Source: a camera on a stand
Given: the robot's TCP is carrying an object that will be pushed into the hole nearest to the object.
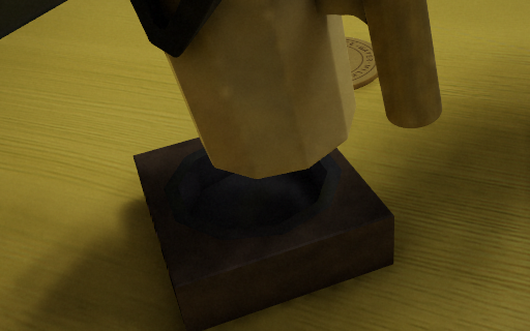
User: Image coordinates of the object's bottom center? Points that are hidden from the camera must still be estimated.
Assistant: [278, 126]

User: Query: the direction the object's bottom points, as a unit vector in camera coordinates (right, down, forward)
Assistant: [0.24, 0.74, 0.63]

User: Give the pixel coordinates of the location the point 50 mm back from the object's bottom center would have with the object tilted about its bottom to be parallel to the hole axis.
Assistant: [267, 35]

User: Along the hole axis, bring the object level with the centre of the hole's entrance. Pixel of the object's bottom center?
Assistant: [284, 179]

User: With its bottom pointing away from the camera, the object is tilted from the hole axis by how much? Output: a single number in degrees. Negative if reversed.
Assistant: 4

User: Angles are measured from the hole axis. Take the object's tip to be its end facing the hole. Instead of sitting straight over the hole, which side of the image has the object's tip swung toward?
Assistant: Right

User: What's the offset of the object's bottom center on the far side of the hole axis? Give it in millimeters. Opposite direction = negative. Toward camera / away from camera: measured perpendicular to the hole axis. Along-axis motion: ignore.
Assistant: -4

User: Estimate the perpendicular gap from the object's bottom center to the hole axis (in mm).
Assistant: 18 mm
